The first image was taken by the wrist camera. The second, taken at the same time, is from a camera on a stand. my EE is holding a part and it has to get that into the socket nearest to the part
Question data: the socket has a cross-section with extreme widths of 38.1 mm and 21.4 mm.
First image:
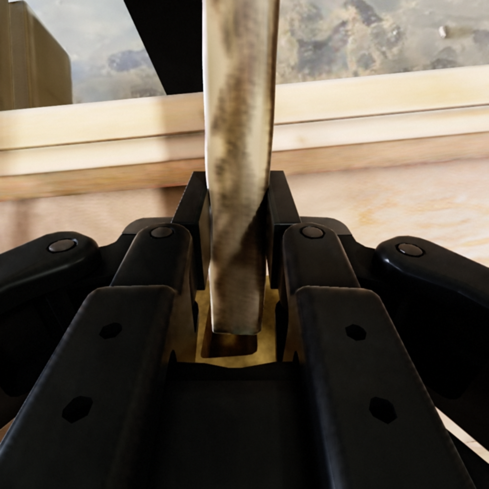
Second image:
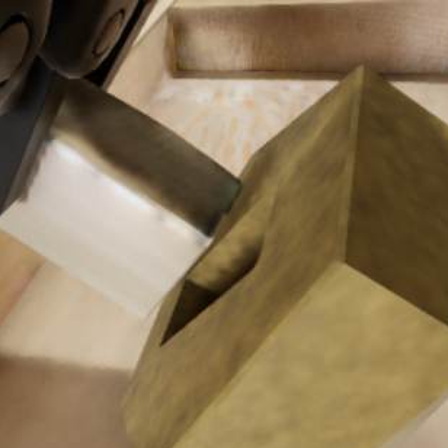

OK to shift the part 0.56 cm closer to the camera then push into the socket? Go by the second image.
No. Swing the part's rear end 4 deg down in the image and 5 deg closer to the camera, pivoting on its leading end. Turn it 3 deg counterclockwise, as seen from its rear end. Then make that move, and push it straight in.

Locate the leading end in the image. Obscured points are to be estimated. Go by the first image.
(240, 306)

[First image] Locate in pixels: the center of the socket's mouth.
(231, 321)

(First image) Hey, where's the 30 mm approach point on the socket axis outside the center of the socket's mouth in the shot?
(222, 257)

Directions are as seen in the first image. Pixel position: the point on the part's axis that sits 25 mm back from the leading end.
(240, 252)

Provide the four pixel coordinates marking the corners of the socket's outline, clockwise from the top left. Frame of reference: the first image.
(210, 297), (255, 293), (258, 354), (199, 358)

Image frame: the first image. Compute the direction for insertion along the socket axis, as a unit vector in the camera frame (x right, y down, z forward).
[0.09, 0.91, 0.41]

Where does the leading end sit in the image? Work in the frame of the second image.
(190, 257)

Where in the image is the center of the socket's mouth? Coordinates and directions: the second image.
(212, 273)

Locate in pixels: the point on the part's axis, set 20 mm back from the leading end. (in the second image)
(110, 203)

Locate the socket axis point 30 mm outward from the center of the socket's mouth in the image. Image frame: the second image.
(76, 195)

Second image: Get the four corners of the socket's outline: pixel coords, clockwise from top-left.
(280, 176), (257, 267), (158, 348), (186, 276)

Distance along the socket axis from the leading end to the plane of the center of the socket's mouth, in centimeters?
0.44 cm

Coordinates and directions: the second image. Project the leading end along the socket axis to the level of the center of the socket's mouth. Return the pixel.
(208, 267)

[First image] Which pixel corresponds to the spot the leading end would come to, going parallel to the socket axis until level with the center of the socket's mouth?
(241, 315)
